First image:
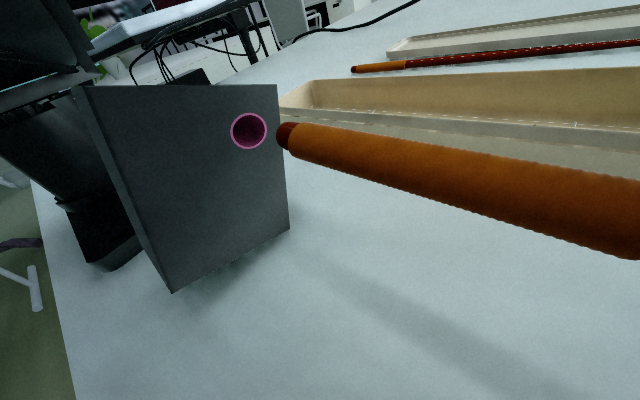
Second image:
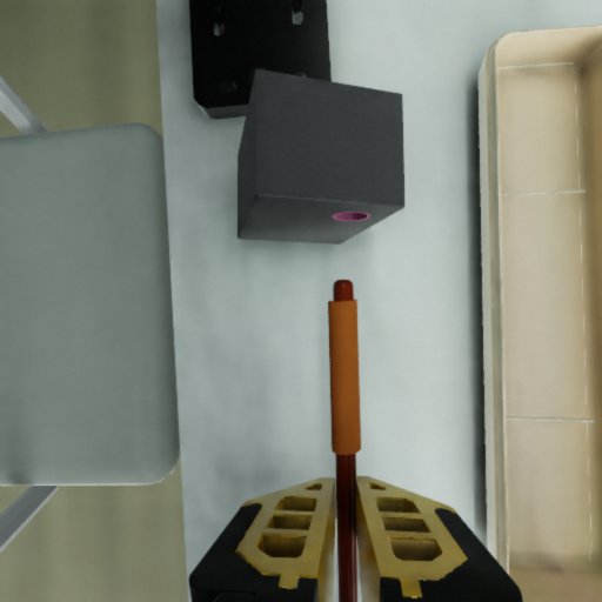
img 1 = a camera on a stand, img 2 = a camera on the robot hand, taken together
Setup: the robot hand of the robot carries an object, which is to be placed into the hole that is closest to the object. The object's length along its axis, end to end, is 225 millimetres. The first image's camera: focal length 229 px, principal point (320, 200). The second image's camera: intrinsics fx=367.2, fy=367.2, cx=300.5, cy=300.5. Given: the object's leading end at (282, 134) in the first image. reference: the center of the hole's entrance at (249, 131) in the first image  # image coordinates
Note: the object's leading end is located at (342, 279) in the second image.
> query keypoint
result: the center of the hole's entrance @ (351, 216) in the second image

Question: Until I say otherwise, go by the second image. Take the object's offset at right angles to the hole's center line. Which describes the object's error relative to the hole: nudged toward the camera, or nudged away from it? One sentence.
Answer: It's nudged toward the camera.

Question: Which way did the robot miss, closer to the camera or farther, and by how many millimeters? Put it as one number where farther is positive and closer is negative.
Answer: -3.7 mm

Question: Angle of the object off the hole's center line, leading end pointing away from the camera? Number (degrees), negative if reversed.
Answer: -3.3

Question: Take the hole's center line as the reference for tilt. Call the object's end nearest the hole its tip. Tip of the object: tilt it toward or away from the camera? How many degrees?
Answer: Away, 3.3°

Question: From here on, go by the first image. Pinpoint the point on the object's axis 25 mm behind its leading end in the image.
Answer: (366, 155)

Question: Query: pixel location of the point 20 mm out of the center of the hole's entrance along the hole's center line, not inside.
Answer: (288, 138)

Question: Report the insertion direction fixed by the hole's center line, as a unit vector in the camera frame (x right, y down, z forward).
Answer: [-0.73, -0.29, 0.61]

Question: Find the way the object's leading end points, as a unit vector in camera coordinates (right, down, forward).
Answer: [-0.75, -0.33, 0.57]

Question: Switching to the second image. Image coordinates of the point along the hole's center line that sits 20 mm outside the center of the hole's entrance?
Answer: (351, 271)

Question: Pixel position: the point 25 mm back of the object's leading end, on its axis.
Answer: (344, 350)

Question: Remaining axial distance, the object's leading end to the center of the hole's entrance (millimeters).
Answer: 23.4 mm

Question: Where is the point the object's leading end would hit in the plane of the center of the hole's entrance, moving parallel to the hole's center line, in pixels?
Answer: (342, 214)

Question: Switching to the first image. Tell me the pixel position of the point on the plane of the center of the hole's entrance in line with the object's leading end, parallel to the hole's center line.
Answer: (236, 126)
